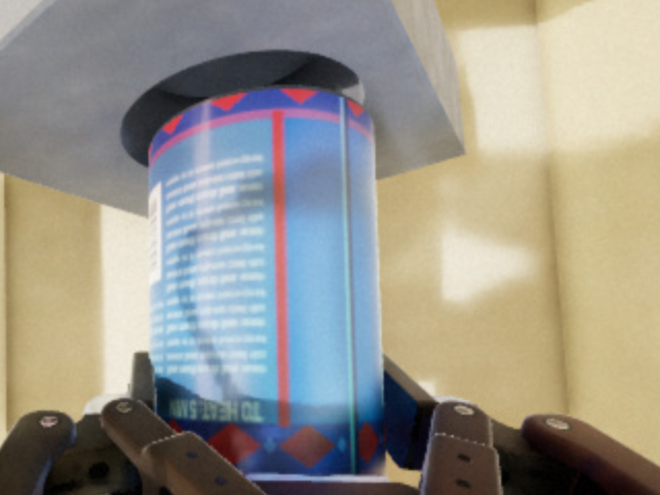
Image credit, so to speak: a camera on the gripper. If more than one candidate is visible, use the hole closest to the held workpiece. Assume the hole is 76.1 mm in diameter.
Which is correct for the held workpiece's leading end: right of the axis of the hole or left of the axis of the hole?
right

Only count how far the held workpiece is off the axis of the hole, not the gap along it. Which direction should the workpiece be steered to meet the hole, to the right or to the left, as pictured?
It should be steered to the left.

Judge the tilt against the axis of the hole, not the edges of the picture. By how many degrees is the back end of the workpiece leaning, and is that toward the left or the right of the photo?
3°, toward the left.

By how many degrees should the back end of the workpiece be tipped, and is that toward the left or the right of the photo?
3°, toward the right.

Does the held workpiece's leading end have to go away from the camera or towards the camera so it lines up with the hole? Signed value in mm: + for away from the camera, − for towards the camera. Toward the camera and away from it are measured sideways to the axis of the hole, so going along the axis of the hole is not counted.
-10.0

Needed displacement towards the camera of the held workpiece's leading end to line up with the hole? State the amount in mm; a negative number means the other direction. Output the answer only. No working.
10.0

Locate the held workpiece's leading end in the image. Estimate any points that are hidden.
(255, 148)

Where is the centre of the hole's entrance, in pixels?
(236, 130)

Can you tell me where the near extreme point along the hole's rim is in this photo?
(227, 55)

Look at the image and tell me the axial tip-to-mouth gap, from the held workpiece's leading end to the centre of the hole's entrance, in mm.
2.6 mm

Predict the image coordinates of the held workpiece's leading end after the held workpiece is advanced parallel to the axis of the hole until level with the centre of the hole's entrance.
(254, 141)
